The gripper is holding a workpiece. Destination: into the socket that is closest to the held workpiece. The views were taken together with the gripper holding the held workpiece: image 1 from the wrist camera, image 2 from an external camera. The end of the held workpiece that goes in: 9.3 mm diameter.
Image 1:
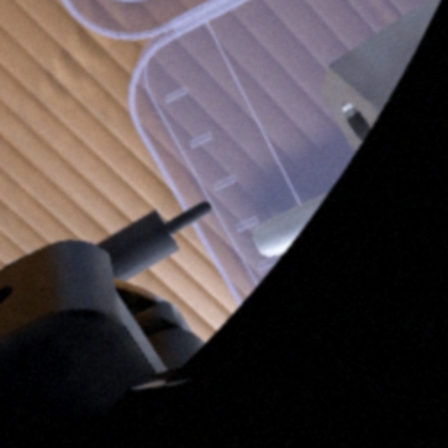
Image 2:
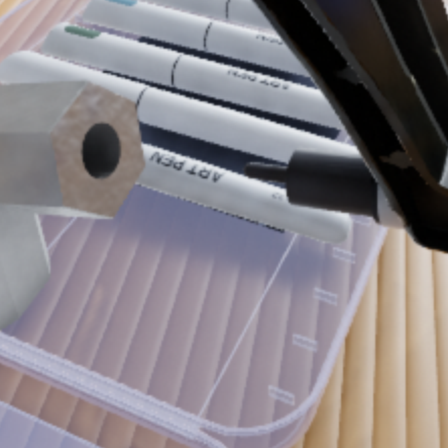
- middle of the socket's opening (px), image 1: (359, 125)
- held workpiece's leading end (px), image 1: (211, 204)
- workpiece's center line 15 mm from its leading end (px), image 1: (143, 244)
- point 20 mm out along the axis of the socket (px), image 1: (271, 183)
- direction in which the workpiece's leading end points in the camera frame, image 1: [0.85, -0.51, -0.12]
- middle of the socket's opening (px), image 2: (101, 150)
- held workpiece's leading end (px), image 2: (244, 169)
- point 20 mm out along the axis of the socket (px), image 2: (189, 151)
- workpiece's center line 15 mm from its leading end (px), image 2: (329, 179)
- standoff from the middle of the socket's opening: 0.0318 m
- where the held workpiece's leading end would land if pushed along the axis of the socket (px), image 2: (97, 166)
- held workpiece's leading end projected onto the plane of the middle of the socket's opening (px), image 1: (350, 112)
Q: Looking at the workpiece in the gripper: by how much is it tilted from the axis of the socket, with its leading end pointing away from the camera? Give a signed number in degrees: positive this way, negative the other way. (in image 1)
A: -5
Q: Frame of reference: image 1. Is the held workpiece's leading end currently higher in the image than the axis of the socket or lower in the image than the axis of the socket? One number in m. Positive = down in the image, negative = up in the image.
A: -0.0030
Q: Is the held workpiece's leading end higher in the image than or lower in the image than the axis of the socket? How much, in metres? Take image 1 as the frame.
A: higher, 0.0030 m
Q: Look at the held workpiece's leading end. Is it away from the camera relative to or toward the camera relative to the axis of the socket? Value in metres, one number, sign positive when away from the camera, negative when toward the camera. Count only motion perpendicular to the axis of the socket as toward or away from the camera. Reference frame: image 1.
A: 0.0002
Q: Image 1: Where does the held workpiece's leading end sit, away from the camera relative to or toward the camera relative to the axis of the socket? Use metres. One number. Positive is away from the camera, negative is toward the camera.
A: 0.0002
